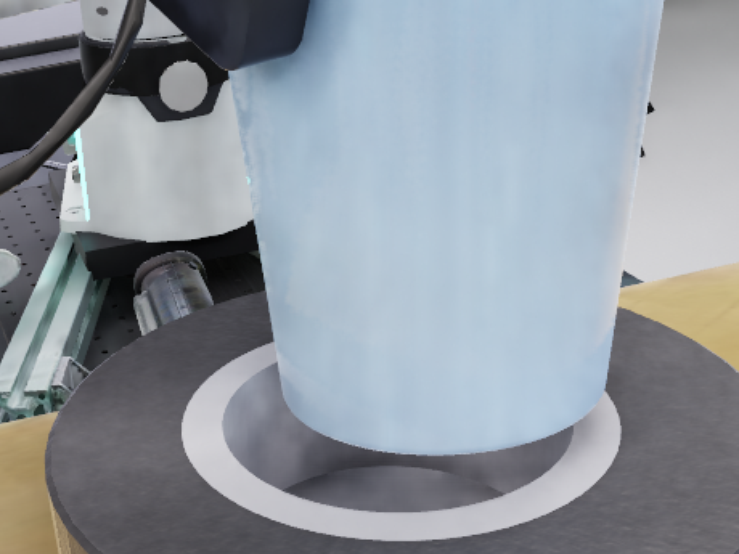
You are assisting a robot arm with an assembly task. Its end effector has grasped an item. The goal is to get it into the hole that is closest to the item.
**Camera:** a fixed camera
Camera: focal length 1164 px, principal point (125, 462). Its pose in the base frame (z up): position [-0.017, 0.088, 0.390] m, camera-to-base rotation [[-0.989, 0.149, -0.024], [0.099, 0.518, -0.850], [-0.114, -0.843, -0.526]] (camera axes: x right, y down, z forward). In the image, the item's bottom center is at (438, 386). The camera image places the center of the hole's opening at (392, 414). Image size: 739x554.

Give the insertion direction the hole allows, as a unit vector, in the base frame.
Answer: [0.00, 0.00, -1.00]

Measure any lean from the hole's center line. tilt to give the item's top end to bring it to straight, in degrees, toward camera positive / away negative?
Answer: +4°

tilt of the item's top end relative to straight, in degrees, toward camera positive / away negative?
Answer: -4°

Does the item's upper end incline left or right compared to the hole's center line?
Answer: left

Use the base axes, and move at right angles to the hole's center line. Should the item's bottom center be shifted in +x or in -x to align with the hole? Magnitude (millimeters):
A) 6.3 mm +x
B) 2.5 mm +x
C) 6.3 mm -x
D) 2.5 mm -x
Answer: A

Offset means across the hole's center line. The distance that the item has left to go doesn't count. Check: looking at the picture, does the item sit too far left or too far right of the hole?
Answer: Too far right

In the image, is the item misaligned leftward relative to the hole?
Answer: No

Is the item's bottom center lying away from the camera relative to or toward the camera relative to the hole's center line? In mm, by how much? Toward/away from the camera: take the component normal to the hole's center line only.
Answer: 3.7 mm away

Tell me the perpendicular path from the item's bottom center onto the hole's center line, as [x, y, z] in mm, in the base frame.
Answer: [6.3, 1.8, 0.0]
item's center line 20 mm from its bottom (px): (436, 229)
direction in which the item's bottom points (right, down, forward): [0.13, 0.88, 0.46]
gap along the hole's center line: 1.9 mm
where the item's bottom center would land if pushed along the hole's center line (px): (437, 400)
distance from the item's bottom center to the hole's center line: 6.6 mm
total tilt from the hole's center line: 5 degrees
